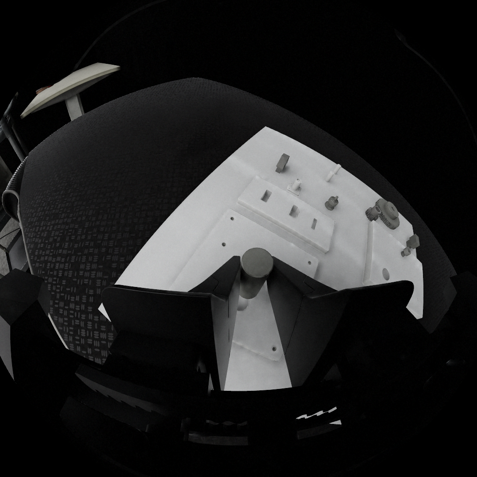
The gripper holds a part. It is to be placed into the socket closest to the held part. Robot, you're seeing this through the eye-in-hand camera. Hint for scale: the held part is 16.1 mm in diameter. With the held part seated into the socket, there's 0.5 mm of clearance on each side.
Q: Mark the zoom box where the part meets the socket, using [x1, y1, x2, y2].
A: [220, 210, 320, 310]
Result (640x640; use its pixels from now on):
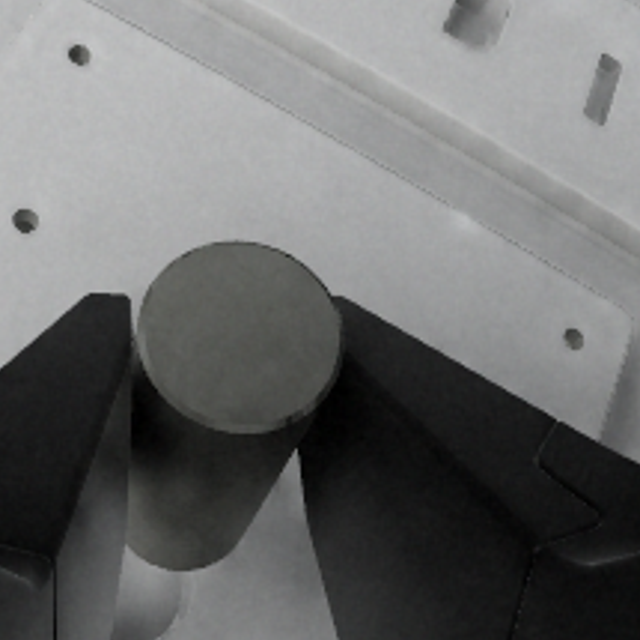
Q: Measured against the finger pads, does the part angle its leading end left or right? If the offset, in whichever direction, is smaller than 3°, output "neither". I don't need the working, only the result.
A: neither
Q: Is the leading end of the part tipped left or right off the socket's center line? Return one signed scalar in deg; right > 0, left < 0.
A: 7
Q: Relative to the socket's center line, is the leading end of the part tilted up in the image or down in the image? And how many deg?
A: down, 3°
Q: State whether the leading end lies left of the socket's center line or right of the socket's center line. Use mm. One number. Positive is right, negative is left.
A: 2.1
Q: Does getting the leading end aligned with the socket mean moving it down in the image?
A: yes
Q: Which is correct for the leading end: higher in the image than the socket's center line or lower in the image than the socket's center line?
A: higher
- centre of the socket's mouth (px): [128, 581]
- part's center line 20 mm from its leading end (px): [200, 450]
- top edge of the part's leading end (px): [179, 437]
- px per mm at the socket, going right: 7.6
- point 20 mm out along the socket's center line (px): [161, 556]
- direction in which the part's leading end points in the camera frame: [-0.05, 0.51, 0.86]
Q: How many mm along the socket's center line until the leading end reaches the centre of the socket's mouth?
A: Unclear when looking along the axis: probably 12 to 29 mm. A look from the side would help.
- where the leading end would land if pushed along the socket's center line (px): [144, 537]
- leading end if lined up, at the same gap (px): [163, 554]
